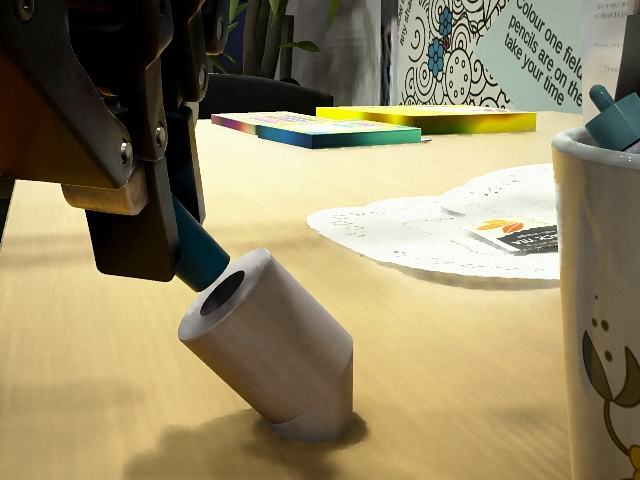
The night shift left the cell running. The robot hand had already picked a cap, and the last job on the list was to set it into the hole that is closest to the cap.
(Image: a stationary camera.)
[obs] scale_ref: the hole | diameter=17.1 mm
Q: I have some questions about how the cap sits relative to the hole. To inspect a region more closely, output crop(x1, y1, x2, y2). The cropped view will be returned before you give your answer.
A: crop(150, 230, 270, 350)
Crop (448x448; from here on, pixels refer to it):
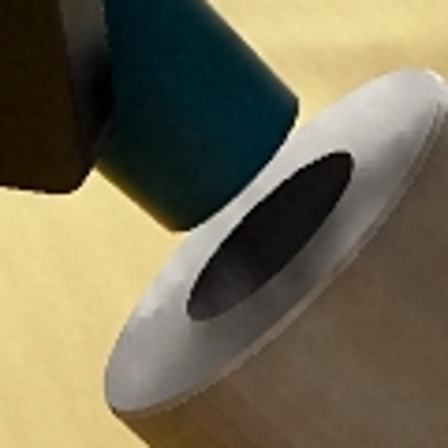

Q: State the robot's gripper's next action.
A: Shift the cap 2 mm down in the image and 1 mm farther from the camera. Then guide it straight in.
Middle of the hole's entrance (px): [269, 234]
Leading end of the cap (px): [236, 167]
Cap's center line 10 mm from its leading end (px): [140, 76]
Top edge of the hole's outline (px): [349, 153]
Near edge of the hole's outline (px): [293, 258]
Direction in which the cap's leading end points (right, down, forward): [0.67, 0.68, 0.30]
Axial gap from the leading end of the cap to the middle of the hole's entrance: 6 mm
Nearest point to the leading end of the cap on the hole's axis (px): [216, 183]
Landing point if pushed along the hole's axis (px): [289, 218]
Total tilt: 1 degree
